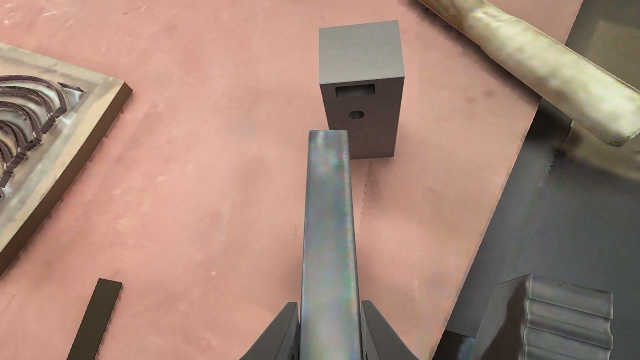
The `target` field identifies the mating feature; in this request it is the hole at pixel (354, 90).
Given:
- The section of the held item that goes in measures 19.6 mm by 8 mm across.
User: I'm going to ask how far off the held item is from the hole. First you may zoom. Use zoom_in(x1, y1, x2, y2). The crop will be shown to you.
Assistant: zoom_in(180, 50, 430, 300)
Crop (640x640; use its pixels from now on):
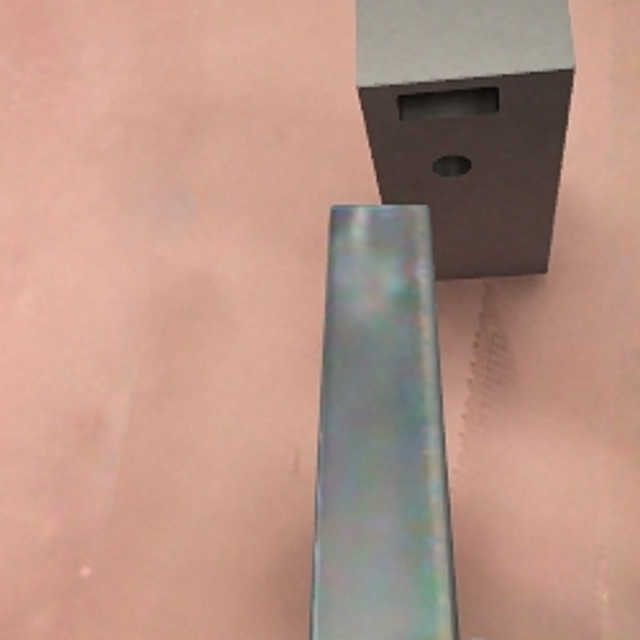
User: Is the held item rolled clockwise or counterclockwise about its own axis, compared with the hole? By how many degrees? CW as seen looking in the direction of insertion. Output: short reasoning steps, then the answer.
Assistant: Across its leading end, its midline runs from [330, 218] to [429, 217]
Matched to the hole, that would run from [330, 222] to [429, 213]
So it's rolled about 7° clockwise
Answer: 7° clockwise
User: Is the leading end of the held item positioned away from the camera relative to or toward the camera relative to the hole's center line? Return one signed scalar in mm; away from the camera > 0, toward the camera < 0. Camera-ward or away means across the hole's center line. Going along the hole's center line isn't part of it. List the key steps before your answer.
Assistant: Leading end at [379, 217], hole at [447, 104]
Gap along the axis ≈ 23.3 mm
Pushed straight in, it lands at [377, 119]
Its miss has a component of 11.2 px away from the camera
Scale that way ≈ 2.97 px/mm
Offset = 11.2 / 2.97 = 3.8 mm
Answer: 3.8
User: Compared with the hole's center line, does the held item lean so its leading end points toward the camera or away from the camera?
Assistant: away
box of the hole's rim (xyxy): [394, 85, 499, 121]
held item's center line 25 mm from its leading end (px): [380, 308]
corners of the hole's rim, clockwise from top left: [394, 95], [499, 85], [499, 113], [399, 121]
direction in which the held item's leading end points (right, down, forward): [0.01, -0.74, 0.68]
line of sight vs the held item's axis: 40°
